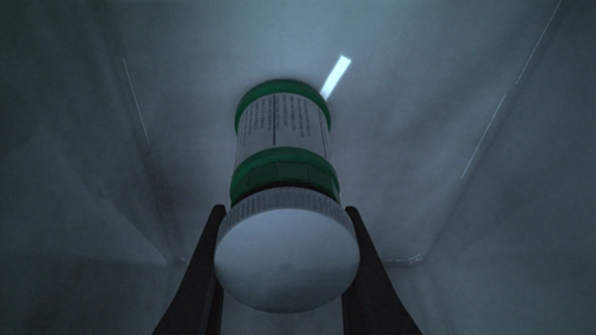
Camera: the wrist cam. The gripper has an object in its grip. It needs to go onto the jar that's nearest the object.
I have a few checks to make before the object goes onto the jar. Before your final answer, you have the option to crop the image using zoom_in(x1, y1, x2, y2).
zoom_in(160, 90, 400, 330)
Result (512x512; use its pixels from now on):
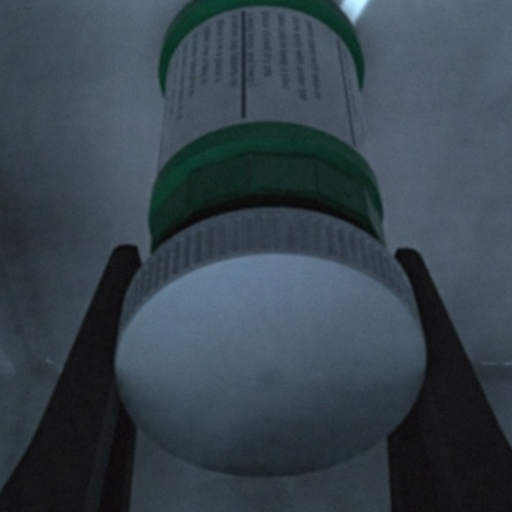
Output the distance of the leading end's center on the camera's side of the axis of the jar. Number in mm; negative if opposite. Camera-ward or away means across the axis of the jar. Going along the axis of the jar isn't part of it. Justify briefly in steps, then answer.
Leading end at (270, 329), jar at (268, 269)
Gap along the axis ≈ 9.3 mm
Pushed straight on, it lands at (268, 276)
Its miss has a component of 7.1 px further from the camera
Scale that way ≈ 4.21 px/mm
Offset = 7.1 / 4.21 = 1.7 mm
Answer: -1.7
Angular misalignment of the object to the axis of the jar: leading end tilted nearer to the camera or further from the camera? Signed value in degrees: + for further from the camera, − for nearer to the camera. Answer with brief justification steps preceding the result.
Leading end at (270, 329)
10 mm back along its center line: (272, 382)
If it were straight, that would be at (272, 393)
The difference has a component of 9.2 px nearer to the camera
At about 3.99 px/mm, that's 9.2 / 3.99 = 2.3 mm
Its rear end leans asin(2.3 / 10) = 13° that way, so its leading end points further from the camera
Answer: 13
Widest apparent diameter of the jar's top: 238 px
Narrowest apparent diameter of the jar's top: 148 px
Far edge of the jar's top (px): (270, 337)
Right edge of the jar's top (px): (387, 265)
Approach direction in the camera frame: [-0.05, -0.69, 0.72]
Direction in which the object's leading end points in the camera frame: [-0.05, -0.51, 0.86]
